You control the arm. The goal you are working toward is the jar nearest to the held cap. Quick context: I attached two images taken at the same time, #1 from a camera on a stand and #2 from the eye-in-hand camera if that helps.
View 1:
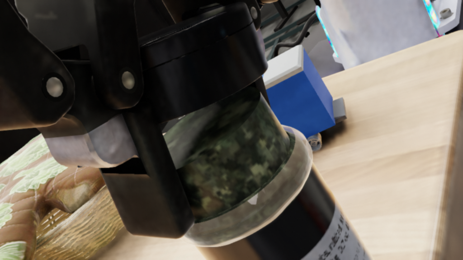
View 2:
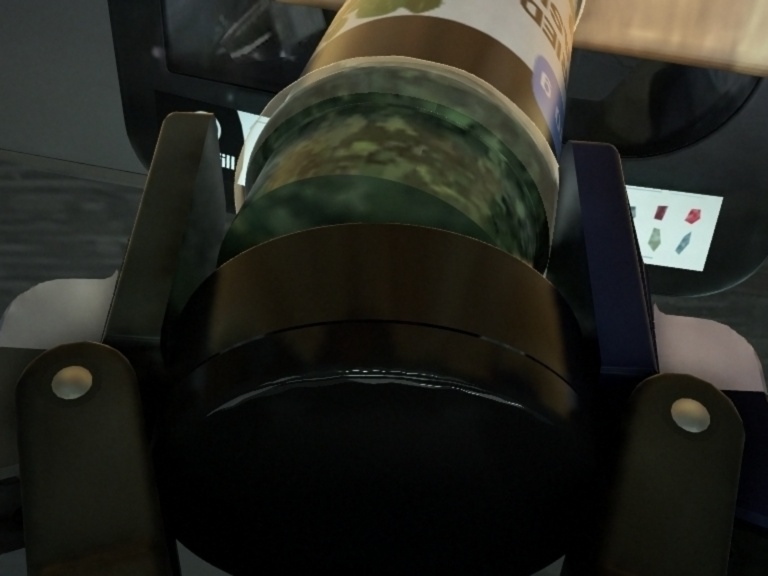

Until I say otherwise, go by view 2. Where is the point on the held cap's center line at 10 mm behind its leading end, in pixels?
(376, 436)

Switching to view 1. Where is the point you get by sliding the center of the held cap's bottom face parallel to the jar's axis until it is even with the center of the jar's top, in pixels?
(207, 120)

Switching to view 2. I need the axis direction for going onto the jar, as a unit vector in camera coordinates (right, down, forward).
[0.20, -0.62, 0.76]

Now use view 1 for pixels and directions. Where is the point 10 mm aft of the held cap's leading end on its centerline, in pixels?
(175, 63)

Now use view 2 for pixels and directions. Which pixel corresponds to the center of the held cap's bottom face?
(378, 368)

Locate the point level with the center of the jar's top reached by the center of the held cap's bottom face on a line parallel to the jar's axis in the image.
(393, 316)

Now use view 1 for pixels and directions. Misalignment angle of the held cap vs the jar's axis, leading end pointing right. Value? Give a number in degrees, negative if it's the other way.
-13

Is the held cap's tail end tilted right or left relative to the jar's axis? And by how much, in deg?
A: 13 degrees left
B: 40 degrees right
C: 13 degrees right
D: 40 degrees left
C

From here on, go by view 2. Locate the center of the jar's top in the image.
(367, 309)

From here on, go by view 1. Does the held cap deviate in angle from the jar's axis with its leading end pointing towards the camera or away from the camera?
towards

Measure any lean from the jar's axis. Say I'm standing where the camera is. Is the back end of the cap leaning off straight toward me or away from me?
Away

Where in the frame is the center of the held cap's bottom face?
(188, 94)

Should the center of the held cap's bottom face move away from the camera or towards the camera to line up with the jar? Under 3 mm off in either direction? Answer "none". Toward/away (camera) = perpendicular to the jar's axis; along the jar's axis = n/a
none

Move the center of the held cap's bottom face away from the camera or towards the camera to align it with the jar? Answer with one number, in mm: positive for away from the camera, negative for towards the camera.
-2

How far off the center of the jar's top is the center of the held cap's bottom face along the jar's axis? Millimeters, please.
10 mm

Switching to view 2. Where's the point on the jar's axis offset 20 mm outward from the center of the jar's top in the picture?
(330, 421)

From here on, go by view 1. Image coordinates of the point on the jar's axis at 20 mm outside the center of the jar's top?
(161, 73)

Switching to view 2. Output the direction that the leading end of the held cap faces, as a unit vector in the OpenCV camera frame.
[0.02, -0.74, 0.68]

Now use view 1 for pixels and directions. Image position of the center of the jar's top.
(200, 128)
